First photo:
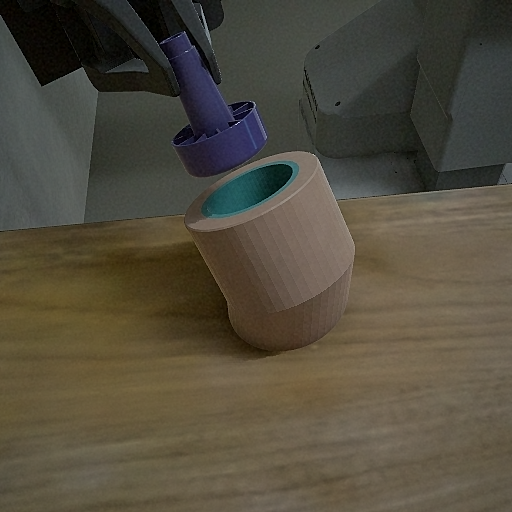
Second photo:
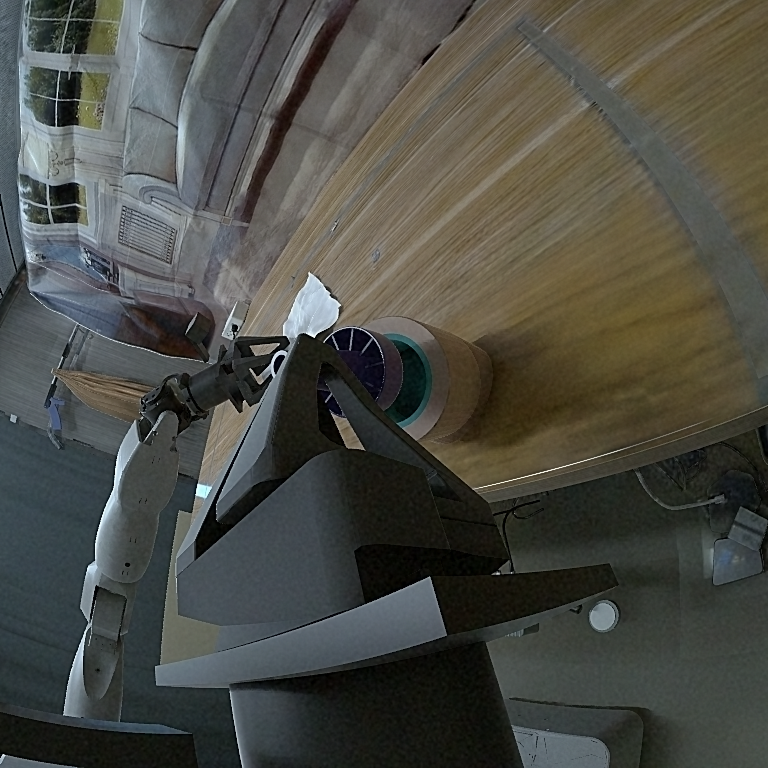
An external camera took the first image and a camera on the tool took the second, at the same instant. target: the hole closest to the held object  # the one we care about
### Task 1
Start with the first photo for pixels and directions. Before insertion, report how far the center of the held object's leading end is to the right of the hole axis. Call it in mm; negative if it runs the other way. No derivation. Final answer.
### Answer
-1.8

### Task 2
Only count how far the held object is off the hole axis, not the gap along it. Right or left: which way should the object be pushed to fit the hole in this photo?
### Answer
It should be pushed to the right.

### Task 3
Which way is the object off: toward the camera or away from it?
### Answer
Toward the camera, 2.2 mm.

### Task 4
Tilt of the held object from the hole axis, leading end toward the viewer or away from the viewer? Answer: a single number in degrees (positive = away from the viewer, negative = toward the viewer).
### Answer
1

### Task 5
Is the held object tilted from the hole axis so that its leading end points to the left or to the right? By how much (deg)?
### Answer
left, 1°
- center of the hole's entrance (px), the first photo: (249, 188)
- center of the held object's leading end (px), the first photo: (229, 157)
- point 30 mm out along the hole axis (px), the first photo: (217, 123)
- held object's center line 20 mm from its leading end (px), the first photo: (207, 112)
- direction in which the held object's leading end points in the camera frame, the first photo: [0.40, 0.80, 0.44]
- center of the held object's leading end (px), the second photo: (369, 374)
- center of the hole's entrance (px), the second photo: (388, 381)
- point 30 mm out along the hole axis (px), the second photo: (348, 379)
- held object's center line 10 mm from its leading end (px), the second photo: (355, 372)
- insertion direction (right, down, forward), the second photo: [0.53, 0.02, 0.85]
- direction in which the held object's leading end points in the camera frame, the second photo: [0.54, 0.03, 0.84]
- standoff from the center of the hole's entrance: 16.1 mm
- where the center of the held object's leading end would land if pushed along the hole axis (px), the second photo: (389, 375)
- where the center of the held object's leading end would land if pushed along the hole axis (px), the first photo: (246, 191)

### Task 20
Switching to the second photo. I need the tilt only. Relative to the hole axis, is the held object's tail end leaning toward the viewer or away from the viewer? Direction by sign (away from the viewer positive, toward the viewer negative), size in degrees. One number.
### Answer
1

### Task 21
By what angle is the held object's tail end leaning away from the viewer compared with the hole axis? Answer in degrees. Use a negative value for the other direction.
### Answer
1
